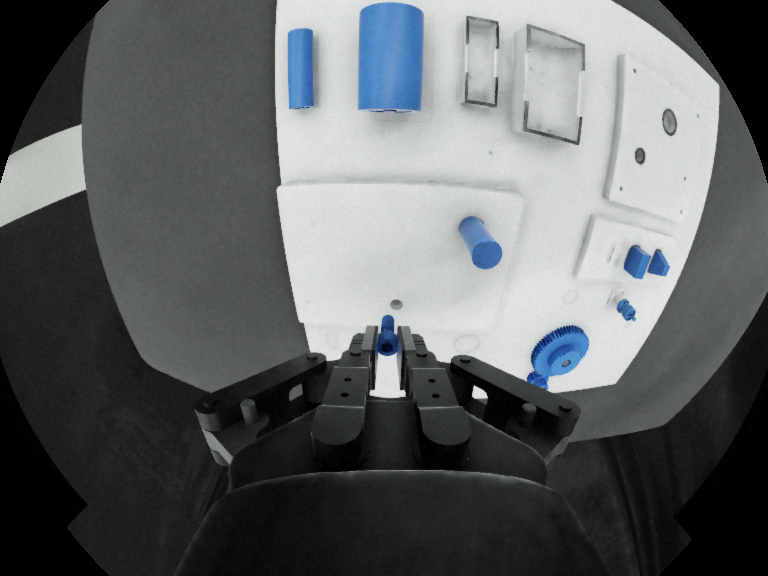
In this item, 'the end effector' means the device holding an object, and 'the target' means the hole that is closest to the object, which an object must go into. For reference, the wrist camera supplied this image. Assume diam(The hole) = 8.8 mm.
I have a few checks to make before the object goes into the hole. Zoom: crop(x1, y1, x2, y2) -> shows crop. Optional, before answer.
crop(320, 270, 420, 370)
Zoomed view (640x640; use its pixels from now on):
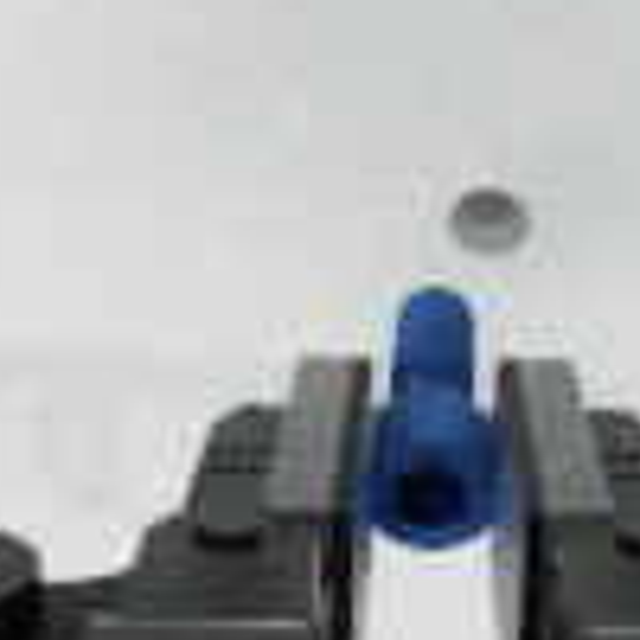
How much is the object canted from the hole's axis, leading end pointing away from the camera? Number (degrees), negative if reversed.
6.0
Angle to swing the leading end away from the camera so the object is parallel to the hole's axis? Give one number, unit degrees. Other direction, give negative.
-6.0
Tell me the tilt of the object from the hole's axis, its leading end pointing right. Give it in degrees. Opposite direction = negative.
-1.6
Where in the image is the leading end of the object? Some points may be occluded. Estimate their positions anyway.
(435, 320)
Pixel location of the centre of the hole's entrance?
(490, 223)
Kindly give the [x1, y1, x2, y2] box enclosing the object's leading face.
[395, 286, 475, 353]
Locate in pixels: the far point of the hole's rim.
(488, 256)
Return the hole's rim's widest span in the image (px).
81
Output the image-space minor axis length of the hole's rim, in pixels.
65
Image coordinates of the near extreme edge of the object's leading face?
(437, 286)
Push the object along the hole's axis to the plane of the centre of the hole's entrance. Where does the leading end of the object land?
(443, 222)
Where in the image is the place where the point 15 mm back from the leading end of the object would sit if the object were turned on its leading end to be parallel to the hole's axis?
(427, 420)
